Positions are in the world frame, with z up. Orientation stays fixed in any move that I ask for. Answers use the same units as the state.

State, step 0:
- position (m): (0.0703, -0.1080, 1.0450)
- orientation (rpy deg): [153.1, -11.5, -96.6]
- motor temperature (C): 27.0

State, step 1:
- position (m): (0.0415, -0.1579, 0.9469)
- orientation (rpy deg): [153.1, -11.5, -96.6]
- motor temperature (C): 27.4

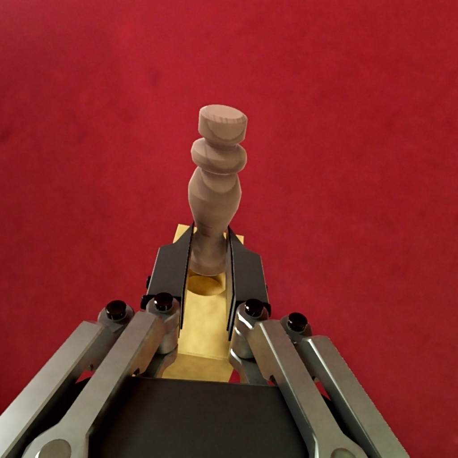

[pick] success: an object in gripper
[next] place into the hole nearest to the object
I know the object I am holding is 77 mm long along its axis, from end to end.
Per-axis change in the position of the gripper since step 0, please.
(-0.0288, -0.0499, -0.0981)
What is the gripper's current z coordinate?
0.9469
